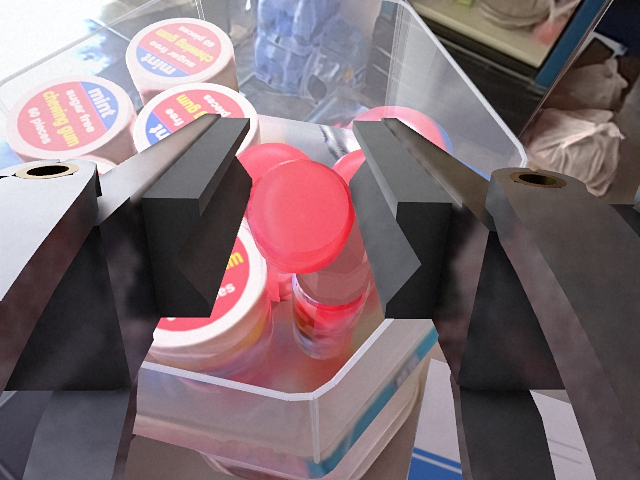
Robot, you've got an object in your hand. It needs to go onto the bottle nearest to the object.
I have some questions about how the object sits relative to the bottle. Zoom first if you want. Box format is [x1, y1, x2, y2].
[180, 130, 400, 350]
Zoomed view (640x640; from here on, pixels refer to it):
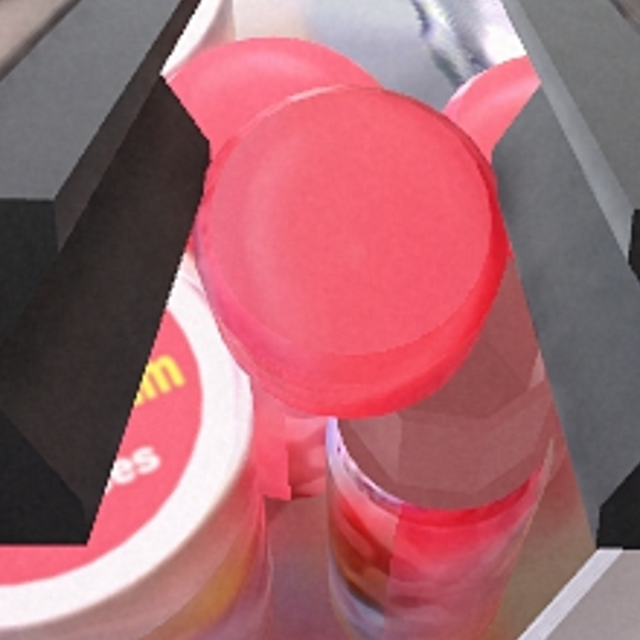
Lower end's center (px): (350, 282)
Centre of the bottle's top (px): (458, 335)
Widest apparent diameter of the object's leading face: 278 px
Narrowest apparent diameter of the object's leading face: 264 px
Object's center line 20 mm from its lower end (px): (351, 216)
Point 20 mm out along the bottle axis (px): (475, 233)
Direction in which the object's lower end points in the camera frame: [-0.05, 0.26, 0.96]
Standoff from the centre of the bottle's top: 7.3 mm
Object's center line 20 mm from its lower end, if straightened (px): (352, 167)
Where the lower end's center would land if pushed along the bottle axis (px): (350, 317)
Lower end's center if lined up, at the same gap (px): (463, 301)

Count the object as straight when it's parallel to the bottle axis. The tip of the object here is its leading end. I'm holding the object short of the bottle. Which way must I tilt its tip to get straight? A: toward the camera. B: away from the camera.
A

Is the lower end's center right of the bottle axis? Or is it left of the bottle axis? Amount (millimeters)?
Left, 11.9 mm

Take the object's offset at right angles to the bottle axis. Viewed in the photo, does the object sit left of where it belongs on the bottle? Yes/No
Yes

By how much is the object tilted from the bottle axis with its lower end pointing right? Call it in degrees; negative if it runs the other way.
-1

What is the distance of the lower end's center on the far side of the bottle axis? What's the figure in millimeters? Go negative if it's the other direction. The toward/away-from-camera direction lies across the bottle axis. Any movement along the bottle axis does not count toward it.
1.0
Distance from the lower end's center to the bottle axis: 11.9 mm
